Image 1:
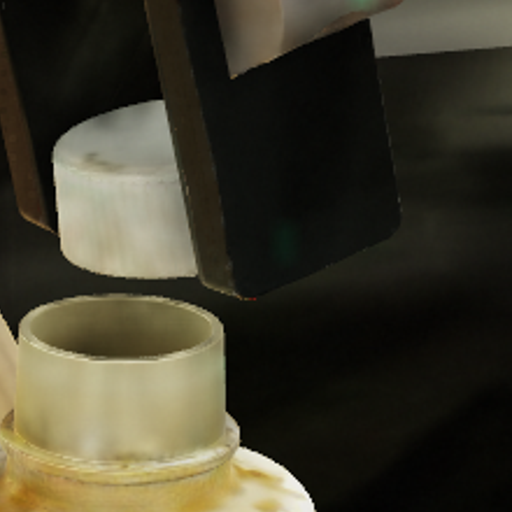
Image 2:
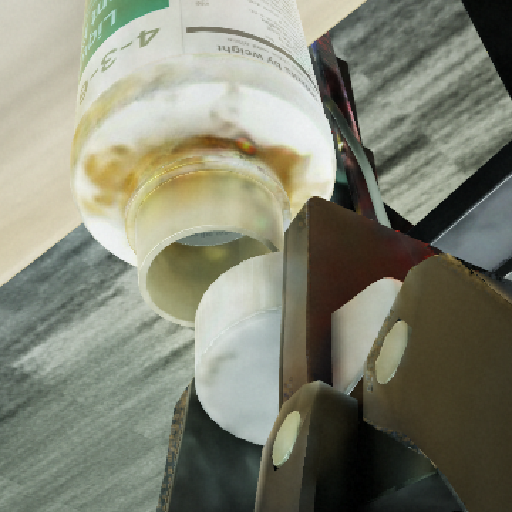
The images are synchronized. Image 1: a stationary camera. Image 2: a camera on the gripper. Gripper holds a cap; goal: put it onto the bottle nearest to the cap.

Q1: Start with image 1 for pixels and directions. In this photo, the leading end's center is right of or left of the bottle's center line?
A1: right
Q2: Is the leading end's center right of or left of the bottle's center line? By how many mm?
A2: right, 7 mm
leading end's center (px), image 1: (189, 235)
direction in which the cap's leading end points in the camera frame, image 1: [0.14, 0.92, 0.36]
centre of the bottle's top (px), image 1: (121, 325)
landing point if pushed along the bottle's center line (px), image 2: (286, 284)
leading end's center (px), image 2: (292, 323)
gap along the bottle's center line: 7 mm
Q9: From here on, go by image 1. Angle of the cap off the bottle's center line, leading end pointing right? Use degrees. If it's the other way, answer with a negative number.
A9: 7
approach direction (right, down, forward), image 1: [0.02, 0.94, 0.35]
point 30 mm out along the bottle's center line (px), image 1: (124, 45)
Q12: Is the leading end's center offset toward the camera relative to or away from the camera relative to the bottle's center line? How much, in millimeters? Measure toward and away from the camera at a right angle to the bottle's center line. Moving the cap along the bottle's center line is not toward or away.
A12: away, 8 mm
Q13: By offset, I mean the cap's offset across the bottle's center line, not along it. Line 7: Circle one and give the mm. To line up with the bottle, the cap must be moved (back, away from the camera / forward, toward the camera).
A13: Forward, toward the camera, 8 mm
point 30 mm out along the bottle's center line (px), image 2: (229, 463)
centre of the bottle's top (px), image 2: (213, 280)
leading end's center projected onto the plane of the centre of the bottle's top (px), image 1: (188, 301)
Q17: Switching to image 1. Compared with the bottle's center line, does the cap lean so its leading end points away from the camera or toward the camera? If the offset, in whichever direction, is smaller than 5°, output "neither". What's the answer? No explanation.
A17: neither
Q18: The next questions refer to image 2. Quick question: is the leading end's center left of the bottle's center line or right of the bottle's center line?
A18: right
